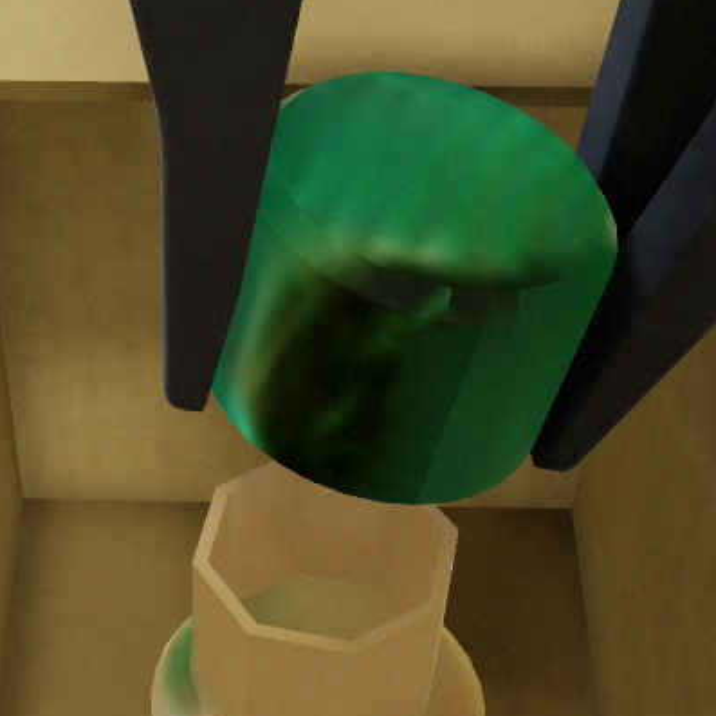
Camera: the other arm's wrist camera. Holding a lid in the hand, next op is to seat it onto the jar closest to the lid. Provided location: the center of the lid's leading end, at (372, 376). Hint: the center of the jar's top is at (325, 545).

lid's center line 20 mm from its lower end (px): (434, 205)
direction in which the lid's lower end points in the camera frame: [-0.18, 0.61, 0.77]
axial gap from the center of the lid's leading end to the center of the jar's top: 19 mm
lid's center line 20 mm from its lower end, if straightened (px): (389, 201)
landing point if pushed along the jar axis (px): (358, 513)

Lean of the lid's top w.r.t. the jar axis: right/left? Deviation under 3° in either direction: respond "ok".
right

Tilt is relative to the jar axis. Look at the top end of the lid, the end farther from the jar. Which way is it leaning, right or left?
Right

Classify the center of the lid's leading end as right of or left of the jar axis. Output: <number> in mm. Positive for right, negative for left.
3

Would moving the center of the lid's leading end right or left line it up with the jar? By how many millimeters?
left, 3 mm

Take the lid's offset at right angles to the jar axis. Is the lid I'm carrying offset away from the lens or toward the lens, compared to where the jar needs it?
It's offset away from the lens.
